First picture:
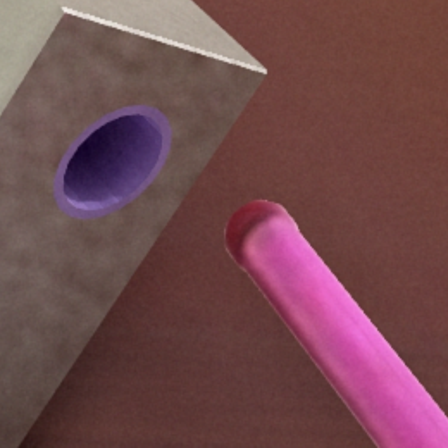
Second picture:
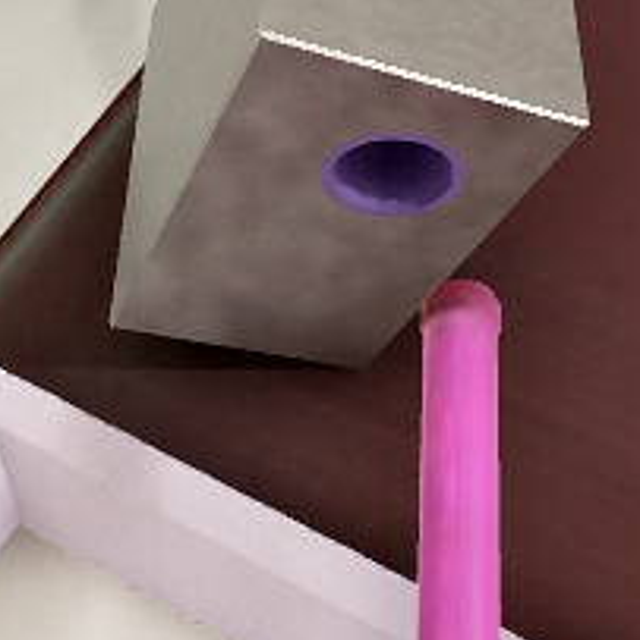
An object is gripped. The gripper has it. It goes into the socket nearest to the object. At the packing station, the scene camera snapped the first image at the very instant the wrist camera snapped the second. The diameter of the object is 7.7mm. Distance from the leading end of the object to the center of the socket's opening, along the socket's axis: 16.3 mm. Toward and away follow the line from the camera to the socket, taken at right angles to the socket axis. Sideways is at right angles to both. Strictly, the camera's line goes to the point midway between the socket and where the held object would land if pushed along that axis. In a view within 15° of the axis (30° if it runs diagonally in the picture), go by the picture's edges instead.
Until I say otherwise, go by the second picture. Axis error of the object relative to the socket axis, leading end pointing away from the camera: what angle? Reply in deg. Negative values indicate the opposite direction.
-5

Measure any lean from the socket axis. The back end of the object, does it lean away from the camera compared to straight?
Yes

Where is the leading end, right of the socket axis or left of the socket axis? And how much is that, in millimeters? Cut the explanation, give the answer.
6.7 mm right

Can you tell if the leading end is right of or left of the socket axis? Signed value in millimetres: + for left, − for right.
-6.7

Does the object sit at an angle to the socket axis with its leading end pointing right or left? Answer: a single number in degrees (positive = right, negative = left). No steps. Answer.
3

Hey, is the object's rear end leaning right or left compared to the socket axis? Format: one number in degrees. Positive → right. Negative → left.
-3

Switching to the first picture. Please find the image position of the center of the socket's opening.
(113, 162)

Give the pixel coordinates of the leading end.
(247, 219)

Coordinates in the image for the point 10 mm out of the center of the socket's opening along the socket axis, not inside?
(162, 216)

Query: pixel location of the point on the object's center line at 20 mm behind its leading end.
(351, 353)

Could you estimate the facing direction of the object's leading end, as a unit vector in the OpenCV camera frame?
[-0.47, -0.62, 0.63]

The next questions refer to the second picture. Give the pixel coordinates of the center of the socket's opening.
(392, 176)

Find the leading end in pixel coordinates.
(461, 292)

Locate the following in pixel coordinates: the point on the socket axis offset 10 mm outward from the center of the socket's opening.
(394, 254)

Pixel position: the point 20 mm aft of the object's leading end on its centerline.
(459, 490)

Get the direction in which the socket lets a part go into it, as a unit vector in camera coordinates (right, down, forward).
[-0.05, -0.82, 0.56]

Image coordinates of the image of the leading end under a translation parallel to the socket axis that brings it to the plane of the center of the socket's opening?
(454, 161)

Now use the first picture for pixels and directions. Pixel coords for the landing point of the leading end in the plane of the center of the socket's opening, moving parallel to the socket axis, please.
(164, 133)
